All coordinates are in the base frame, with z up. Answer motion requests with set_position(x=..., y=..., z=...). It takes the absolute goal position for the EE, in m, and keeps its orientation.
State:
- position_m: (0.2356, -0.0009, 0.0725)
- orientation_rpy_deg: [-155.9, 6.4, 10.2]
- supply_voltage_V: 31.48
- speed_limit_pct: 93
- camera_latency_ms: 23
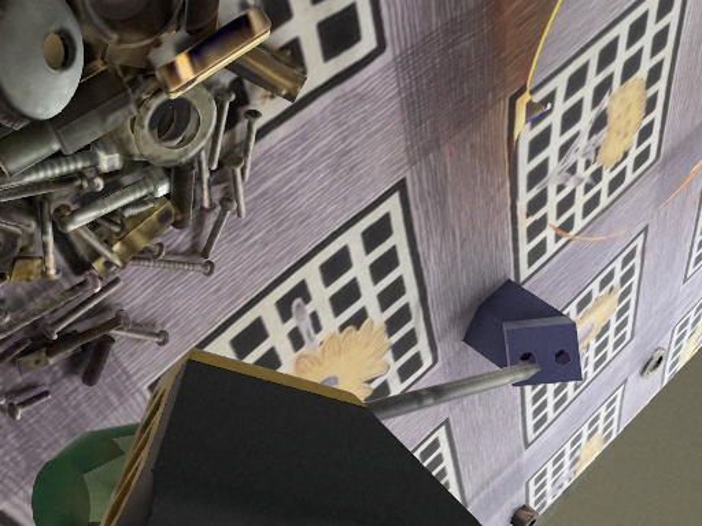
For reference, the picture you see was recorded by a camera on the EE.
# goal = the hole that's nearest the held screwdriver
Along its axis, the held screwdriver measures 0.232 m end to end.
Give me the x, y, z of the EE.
(0.2356, -0.0009, 0.0725)
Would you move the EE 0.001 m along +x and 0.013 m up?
set_position(x=0.2366, y=-0.0009, z=0.0855)
